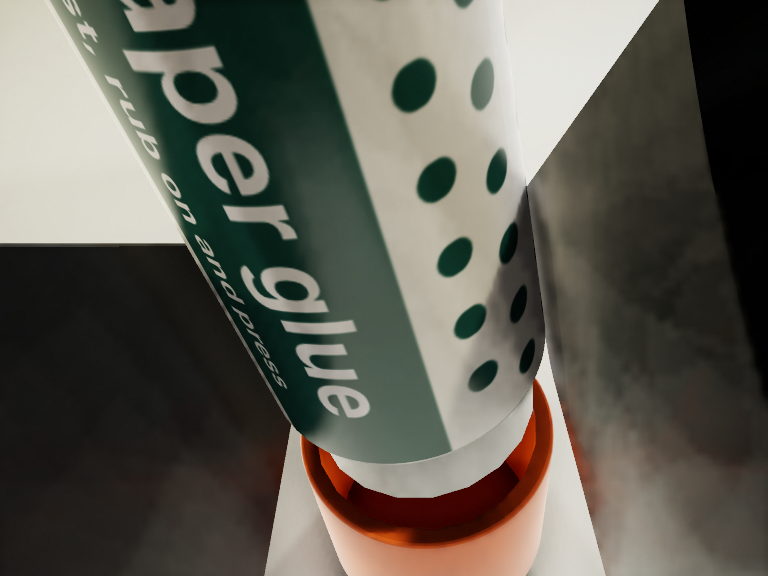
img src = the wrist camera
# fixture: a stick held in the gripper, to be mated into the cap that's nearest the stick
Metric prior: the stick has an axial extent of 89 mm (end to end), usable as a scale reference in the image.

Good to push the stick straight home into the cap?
Not yet. Tilt the stick's tail end 7 degrees right and 3 degrees to the near side, pivoting on its leading end. Then slide it straight in.
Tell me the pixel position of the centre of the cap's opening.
(425, 424)
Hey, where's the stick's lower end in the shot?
(424, 398)
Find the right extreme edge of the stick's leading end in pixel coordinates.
(532, 379)
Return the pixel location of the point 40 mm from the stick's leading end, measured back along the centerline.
(320, 94)
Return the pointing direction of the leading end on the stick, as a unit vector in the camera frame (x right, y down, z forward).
[0.22, 0.65, 0.72]
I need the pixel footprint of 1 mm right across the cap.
8.8
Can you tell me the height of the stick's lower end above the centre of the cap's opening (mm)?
5 mm
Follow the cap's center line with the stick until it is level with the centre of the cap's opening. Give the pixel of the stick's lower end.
(427, 423)
